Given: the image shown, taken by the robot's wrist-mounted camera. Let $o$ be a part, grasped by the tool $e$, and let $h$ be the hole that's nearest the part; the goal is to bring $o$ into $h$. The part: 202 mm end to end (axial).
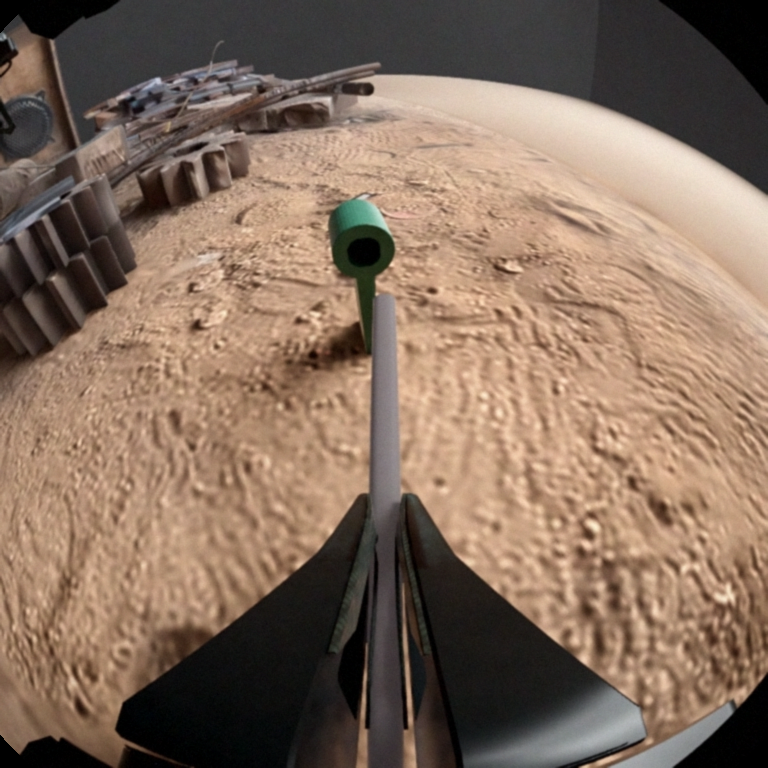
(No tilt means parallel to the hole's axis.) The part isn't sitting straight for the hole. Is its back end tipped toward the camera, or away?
Away
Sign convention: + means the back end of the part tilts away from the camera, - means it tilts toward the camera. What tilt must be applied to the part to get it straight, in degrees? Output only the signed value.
-3
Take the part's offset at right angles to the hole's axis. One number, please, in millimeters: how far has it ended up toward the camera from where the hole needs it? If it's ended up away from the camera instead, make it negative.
-12.2 mm
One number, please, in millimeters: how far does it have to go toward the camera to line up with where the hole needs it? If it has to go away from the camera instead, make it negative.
+12.2 mm
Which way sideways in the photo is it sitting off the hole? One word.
right
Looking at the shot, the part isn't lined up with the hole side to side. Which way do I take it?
Left
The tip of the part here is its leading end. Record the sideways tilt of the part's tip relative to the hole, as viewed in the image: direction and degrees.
Right, 11°
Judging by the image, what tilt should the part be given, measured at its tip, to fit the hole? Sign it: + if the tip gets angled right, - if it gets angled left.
-11°
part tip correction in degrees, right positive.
-11
